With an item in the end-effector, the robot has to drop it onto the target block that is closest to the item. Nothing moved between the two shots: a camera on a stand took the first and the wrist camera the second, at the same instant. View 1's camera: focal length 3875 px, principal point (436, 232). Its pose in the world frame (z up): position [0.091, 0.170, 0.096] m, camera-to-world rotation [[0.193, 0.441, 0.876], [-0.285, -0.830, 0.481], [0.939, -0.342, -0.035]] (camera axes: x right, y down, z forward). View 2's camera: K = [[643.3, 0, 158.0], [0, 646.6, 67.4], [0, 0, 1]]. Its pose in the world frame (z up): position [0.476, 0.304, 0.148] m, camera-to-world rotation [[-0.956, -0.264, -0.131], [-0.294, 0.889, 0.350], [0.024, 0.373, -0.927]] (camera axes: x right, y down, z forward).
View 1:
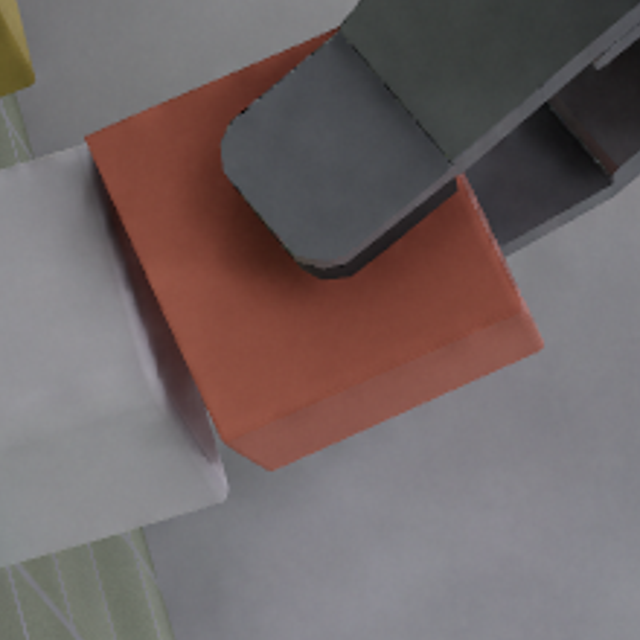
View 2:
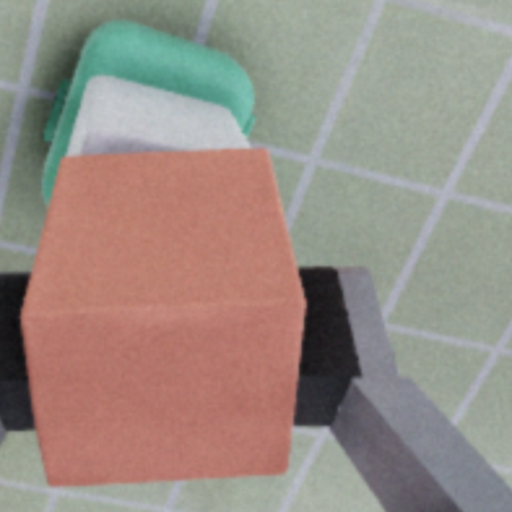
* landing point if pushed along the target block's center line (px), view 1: (159, 317)
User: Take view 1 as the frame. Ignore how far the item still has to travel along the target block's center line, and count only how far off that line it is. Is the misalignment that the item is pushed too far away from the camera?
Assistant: No
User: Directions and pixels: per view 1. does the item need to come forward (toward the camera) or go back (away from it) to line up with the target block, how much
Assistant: back, 2 mm
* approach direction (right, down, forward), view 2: [-0.02, -0.37, 0.93]
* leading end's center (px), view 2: (166, 231)
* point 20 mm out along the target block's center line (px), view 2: (158, 305)
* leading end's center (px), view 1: (176, 311)
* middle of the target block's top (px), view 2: (155, 226)
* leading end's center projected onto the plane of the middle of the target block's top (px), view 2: (166, 225)
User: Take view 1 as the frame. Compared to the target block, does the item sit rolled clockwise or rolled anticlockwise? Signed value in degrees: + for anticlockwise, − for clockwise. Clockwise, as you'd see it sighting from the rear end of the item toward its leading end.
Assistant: 18.5
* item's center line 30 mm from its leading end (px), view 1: (431, 191)
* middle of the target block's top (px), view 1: (162, 319)
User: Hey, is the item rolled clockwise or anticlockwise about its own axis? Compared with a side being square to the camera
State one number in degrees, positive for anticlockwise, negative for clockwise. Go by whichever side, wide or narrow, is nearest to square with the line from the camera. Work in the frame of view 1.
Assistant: -11.0
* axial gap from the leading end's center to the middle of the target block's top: 2 mm
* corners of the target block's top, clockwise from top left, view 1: (83, 123), (164, 261), (238, 509), (160, 385)
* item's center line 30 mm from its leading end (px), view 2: (171, 382)
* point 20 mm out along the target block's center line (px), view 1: (337, 255)
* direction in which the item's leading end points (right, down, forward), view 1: [-0.90, 0.43, 0.00]
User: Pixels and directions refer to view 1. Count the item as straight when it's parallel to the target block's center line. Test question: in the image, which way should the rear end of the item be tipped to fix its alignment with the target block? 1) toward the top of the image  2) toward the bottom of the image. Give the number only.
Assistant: 2
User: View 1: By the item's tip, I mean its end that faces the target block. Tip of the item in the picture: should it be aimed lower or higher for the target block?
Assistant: higher
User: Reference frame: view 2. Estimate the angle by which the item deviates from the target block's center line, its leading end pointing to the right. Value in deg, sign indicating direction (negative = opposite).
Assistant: 0.9
